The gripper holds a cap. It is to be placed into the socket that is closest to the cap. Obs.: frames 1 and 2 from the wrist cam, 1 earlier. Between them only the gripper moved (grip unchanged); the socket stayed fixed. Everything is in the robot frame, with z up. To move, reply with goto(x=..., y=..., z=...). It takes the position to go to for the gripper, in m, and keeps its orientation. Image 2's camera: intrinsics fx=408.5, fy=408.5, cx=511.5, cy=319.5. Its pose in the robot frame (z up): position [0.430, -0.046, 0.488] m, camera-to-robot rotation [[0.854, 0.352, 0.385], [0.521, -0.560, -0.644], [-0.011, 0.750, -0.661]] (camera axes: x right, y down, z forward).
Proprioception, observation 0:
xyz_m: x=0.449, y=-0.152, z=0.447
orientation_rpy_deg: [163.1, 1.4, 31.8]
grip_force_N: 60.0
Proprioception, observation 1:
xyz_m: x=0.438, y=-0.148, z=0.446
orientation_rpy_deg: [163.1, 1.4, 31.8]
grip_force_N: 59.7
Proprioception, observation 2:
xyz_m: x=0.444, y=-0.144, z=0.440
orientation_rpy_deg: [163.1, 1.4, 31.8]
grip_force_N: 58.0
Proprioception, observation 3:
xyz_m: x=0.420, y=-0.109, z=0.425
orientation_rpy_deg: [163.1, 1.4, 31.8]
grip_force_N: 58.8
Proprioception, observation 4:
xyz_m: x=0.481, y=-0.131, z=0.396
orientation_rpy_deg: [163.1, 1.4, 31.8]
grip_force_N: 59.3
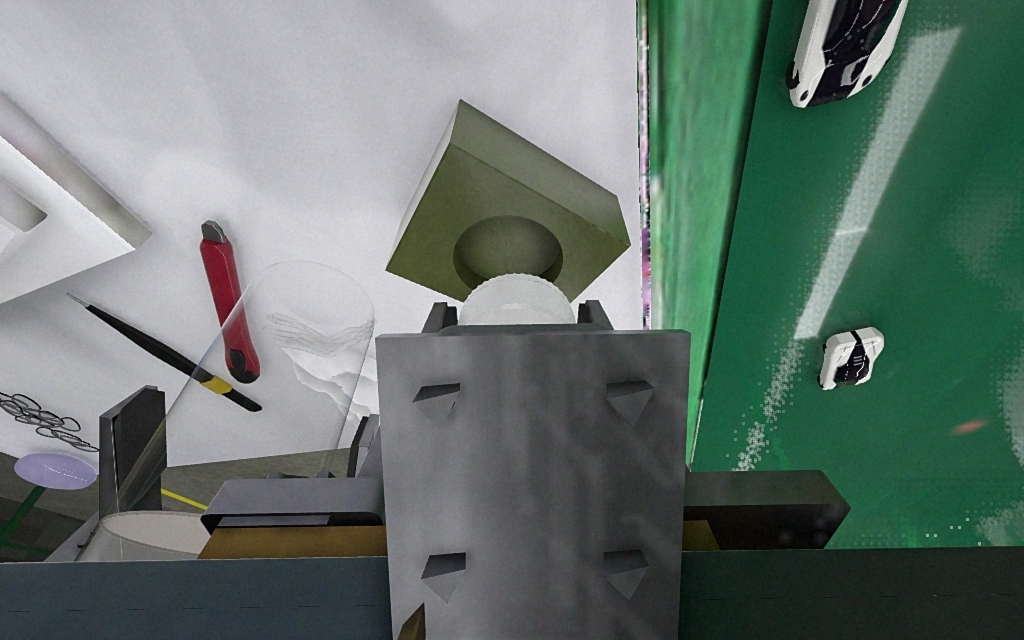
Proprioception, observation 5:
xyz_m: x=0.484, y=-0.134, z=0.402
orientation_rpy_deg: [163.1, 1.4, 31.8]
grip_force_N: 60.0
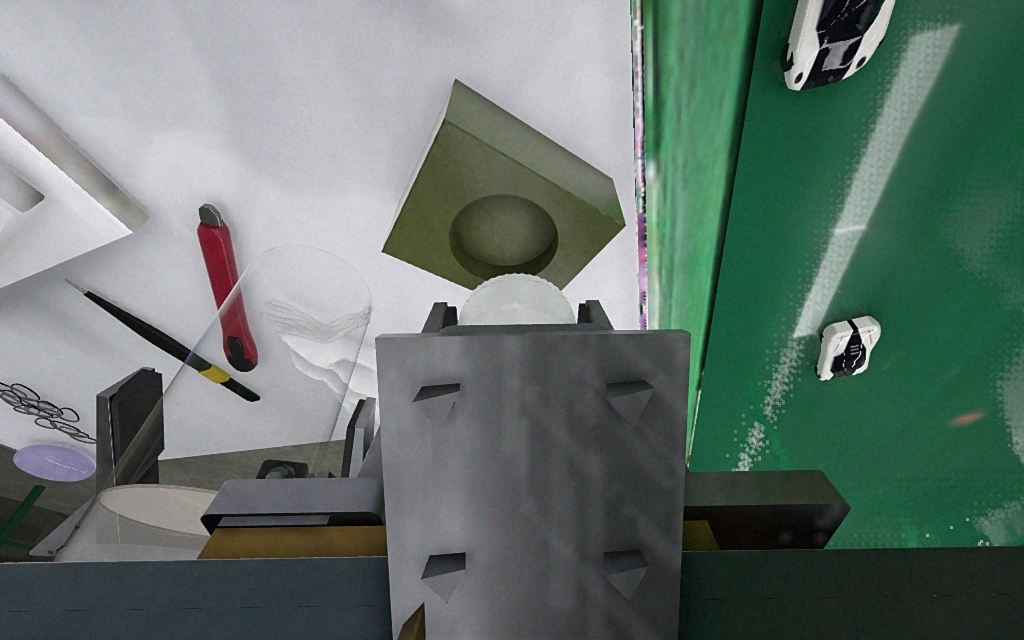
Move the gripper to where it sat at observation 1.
goto(x=0.438, y=-0.148, z=0.446)
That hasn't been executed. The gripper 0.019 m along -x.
goto(x=0.465, y=-0.134, z=0.402)
